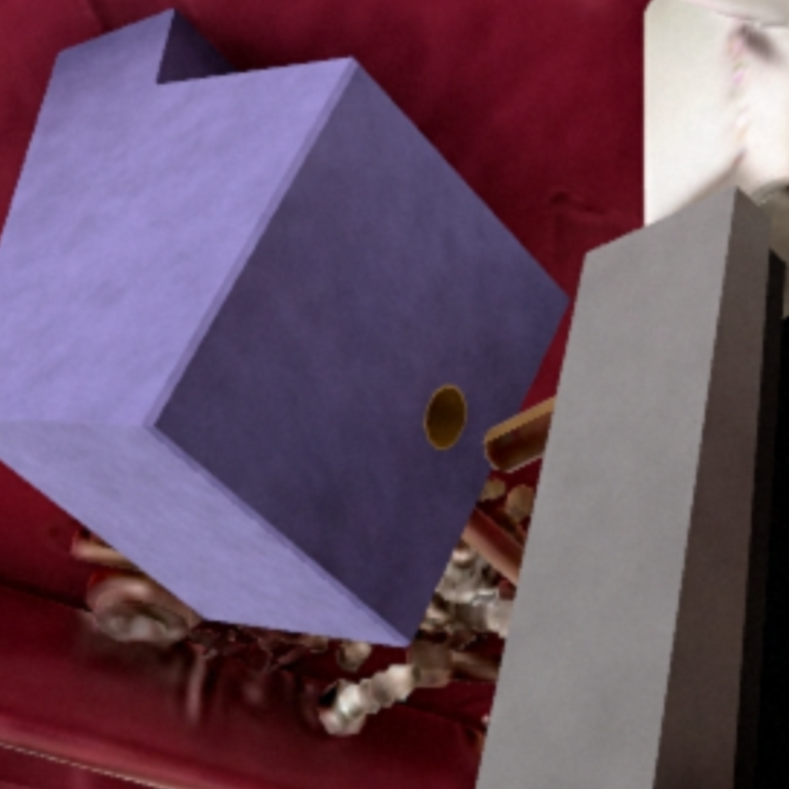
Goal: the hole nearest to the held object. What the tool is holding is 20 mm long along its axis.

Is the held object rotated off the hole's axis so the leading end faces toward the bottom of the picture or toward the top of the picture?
Down
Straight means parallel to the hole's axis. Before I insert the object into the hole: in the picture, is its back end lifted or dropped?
Lifted
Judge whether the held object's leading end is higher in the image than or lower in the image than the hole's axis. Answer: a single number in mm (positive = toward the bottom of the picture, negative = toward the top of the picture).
3
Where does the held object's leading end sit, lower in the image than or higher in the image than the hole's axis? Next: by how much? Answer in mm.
3 mm lower
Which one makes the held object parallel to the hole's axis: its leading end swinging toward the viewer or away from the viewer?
Away
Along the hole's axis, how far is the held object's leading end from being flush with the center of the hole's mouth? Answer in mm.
7 mm
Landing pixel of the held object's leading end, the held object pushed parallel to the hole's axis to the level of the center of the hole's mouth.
(425, 451)
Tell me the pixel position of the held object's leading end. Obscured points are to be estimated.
(491, 454)
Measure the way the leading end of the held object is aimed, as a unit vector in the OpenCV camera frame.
[-0.82, 0.42, 0.38]
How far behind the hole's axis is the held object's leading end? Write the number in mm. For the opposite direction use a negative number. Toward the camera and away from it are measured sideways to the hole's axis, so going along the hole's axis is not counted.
-2
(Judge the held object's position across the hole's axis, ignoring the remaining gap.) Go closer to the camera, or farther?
Farther.
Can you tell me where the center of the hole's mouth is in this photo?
(445, 417)
